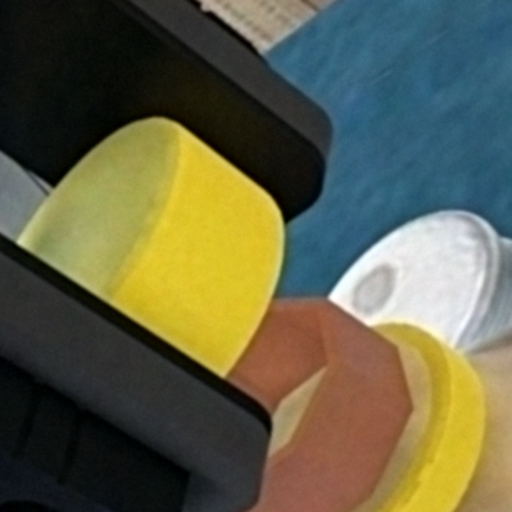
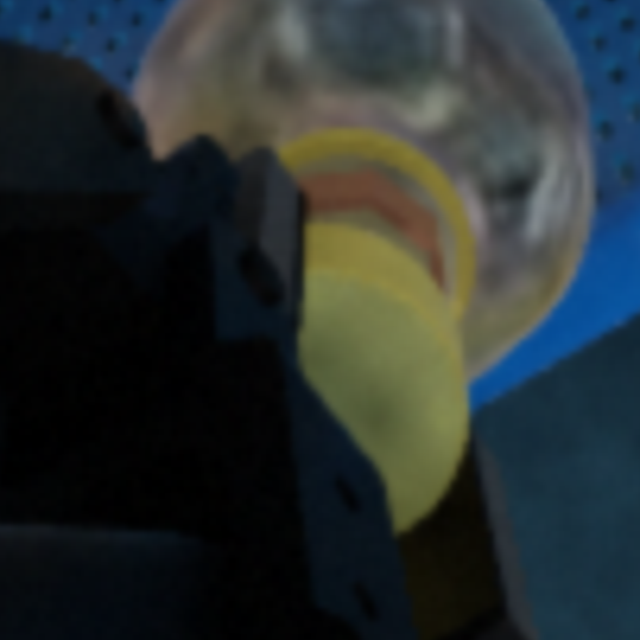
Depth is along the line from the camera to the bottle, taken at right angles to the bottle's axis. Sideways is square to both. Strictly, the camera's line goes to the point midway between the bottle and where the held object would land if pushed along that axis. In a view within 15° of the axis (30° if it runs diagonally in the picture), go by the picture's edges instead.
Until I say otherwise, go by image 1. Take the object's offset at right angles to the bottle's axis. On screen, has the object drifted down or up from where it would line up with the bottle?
Up

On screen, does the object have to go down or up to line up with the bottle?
Down

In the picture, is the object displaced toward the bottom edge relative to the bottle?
No

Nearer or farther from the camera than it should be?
nearer

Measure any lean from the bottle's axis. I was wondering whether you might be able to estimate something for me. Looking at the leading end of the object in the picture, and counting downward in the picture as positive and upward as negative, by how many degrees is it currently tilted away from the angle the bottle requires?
+2°

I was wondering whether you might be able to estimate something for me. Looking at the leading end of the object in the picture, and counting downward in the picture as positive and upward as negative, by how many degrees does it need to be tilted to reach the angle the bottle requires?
-2°
